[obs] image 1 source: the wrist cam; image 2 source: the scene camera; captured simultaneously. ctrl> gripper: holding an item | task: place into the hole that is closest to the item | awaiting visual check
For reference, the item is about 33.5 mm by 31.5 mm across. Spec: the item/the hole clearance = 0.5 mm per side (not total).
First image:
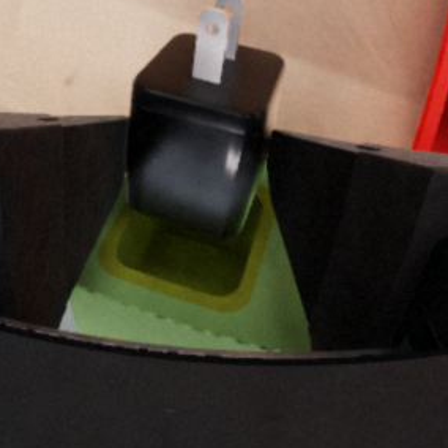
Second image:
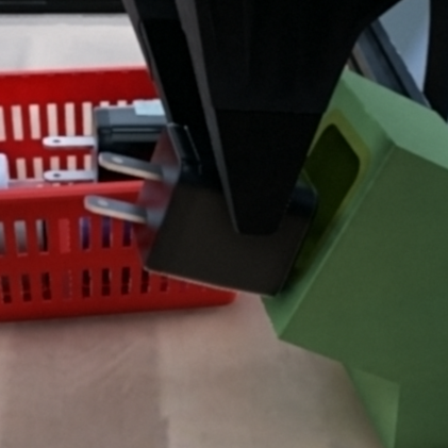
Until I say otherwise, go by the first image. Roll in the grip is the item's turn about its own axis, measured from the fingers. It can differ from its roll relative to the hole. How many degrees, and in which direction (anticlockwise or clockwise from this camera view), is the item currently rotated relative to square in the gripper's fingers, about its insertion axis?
16°, clockwise

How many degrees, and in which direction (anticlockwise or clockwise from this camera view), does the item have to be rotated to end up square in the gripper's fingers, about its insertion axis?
16°, anticlockwise

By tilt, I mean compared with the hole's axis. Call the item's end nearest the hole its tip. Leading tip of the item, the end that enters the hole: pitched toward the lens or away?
Toward the lens

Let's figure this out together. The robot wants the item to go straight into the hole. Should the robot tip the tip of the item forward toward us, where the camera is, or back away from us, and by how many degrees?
Back away from us, 9 degrees.

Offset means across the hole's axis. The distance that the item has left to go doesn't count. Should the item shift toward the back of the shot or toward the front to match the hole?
Toward the front

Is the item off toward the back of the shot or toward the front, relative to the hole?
Toward the back

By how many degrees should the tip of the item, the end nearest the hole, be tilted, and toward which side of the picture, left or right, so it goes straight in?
2° to the right
